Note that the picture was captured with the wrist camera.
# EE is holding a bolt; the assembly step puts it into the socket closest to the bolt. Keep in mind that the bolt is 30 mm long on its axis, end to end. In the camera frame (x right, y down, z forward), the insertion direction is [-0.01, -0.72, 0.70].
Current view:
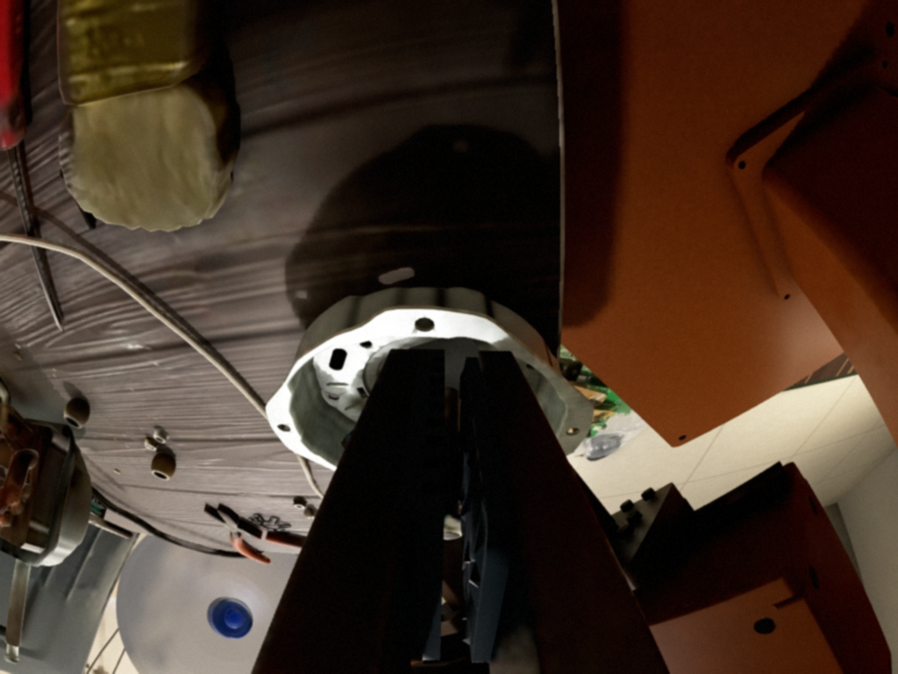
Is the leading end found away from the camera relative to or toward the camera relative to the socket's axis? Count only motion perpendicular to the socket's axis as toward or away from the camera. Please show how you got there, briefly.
Leading end at (448, 391), socket at (424, 324)
Gap along the axis ≈ 17.4 mm
Pushed straight in, it lands at (448, 330)
Its miss has a component of 5.2 px away from the camera
Scale that way ≈ 3.13 px/mm
Offset = 5.2 / 3.13 = 1.7 mm
Answer: Away

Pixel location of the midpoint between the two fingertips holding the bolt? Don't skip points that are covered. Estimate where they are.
(449, 415)

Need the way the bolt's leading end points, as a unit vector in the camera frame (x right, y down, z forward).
[0.01, -0.72, 0.69]

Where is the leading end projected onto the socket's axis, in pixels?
(422, 385)

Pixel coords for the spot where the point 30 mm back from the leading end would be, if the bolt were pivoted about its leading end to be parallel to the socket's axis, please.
(450, 534)
